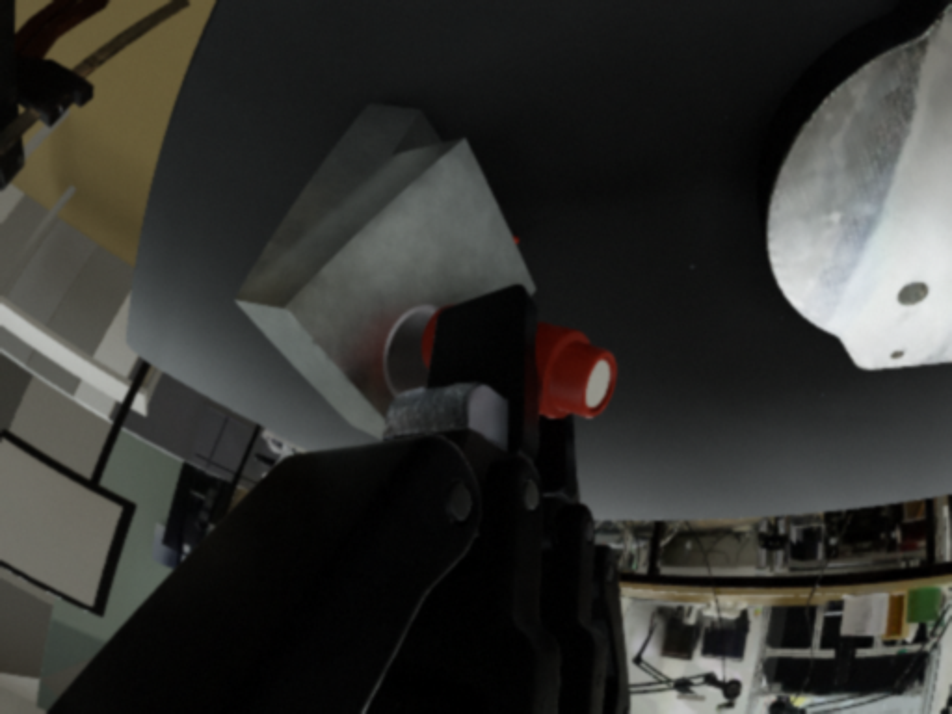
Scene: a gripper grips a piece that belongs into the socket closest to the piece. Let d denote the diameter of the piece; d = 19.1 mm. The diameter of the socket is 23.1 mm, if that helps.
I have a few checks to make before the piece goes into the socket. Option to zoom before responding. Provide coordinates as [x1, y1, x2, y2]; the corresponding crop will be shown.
[270, 200, 630, 560]
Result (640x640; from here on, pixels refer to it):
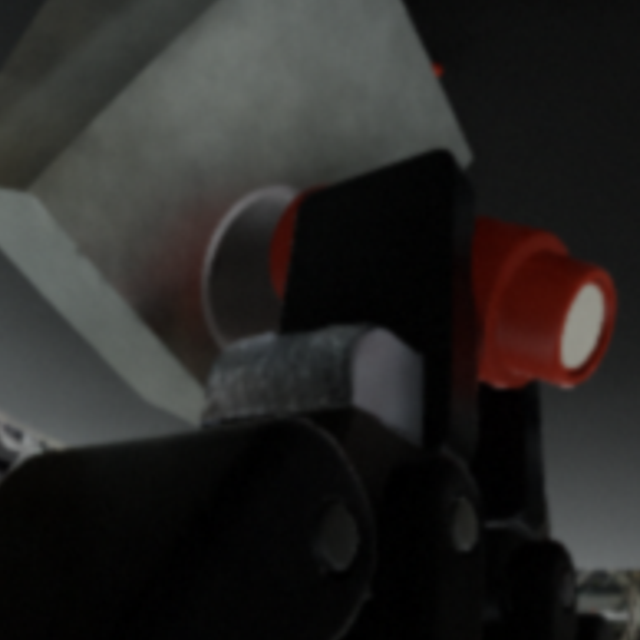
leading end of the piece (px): (319, 249)
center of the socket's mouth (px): (274, 277)
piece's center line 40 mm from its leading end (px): (558, 319)
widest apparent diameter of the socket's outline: 166 px
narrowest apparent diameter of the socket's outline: 120 px
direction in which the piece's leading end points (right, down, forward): [-0.71, -0.22, 0.67]
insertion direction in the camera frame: [-0.75, -0.16, 0.64]
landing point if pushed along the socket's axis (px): (310, 247)
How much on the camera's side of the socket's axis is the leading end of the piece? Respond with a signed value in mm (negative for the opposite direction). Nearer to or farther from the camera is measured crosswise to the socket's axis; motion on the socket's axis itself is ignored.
-5.9
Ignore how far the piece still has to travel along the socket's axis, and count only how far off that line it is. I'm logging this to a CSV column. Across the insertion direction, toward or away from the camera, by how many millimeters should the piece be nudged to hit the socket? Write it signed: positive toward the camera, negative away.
5.9
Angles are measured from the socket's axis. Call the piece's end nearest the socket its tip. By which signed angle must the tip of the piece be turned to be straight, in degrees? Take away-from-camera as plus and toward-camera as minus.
-2°
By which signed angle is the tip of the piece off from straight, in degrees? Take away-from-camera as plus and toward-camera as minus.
+2°
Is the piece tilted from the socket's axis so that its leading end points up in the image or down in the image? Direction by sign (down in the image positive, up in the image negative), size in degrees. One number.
-4
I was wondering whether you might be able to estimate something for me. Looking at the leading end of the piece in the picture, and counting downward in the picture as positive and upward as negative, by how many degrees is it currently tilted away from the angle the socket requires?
-4°
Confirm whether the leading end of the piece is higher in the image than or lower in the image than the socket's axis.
higher
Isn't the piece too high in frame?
Yes
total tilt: 4°
